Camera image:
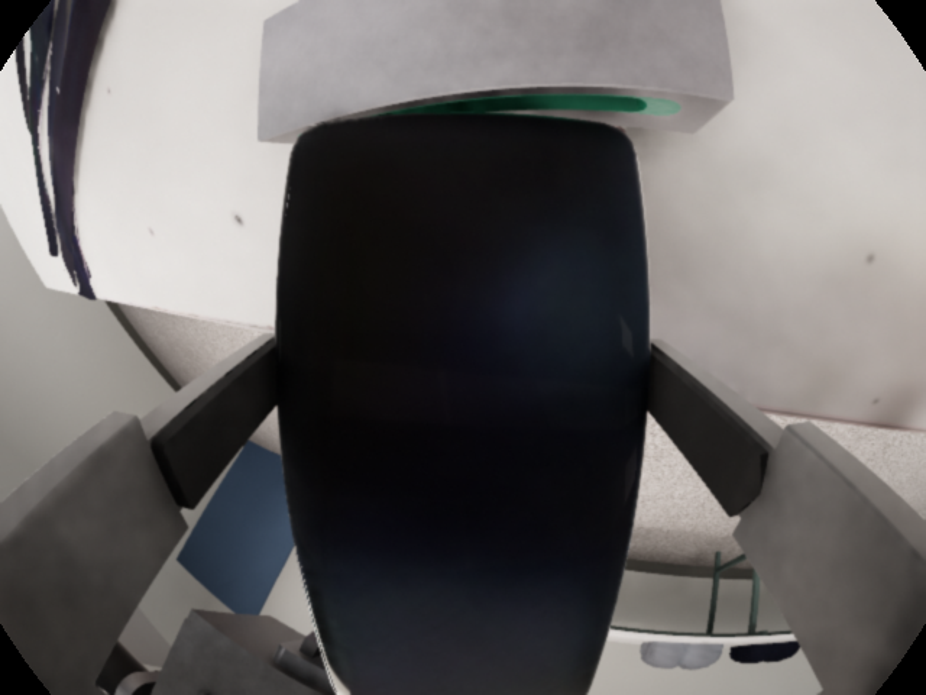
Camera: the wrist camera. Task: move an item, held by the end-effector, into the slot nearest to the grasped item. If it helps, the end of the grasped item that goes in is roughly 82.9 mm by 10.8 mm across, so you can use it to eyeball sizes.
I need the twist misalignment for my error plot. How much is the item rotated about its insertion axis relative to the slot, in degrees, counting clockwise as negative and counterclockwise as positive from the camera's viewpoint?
-22°
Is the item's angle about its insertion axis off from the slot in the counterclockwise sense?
No.
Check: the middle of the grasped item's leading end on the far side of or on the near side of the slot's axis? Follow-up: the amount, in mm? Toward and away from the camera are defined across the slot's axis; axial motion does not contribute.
far side, 0.5 mm
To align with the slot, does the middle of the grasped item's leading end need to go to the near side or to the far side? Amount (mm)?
near side, 0.5 mm
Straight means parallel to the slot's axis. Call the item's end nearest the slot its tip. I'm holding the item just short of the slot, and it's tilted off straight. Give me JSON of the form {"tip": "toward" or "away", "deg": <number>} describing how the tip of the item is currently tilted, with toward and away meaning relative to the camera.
{"tip": "away", "deg": 20}
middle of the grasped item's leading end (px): (463, 116)
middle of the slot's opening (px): (460, 108)
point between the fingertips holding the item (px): (462, 365)
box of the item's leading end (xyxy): [306, 119, 620, 137]
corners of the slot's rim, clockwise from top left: (310, 131), (649, 99), (645, 113), (337, 135)
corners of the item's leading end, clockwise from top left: (306, 119), (620, 120), (608, 137), (318, 136)
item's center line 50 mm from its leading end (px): (462, 329)
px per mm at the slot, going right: 4.3
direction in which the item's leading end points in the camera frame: [0.00, -1.00, -0.03]
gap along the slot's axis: 2.1 mm
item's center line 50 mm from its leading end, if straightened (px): (465, 319)
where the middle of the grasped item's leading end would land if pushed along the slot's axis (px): (463, 108)
